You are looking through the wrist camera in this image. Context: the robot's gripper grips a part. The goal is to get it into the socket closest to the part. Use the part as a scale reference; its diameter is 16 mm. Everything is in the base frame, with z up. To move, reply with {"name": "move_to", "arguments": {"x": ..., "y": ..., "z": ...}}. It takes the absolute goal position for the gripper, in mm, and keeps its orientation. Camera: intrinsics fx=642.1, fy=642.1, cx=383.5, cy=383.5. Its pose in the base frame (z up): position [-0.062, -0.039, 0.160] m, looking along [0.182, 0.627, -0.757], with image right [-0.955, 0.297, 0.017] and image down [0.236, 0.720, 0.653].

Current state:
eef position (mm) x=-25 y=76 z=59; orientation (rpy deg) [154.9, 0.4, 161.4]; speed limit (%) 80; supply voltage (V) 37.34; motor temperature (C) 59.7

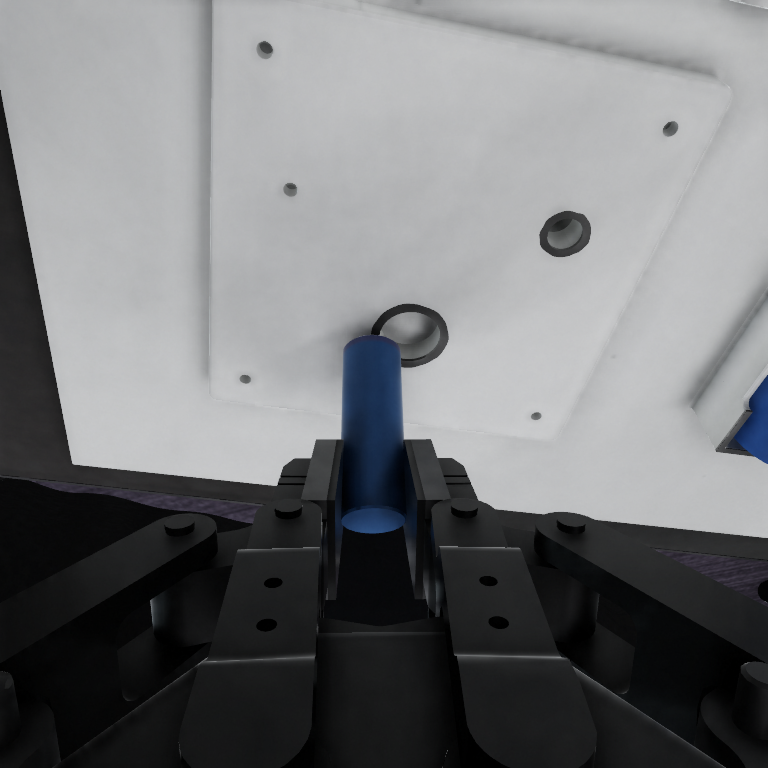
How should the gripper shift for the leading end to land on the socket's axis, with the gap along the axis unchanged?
{"name": "move_to", "arguments": {"x": -36, "y": 77, "z": 59}}

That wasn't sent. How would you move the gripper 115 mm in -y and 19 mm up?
{"name": "move_to", "arguments": {"x": -25, "y": -39, "z": 78}}
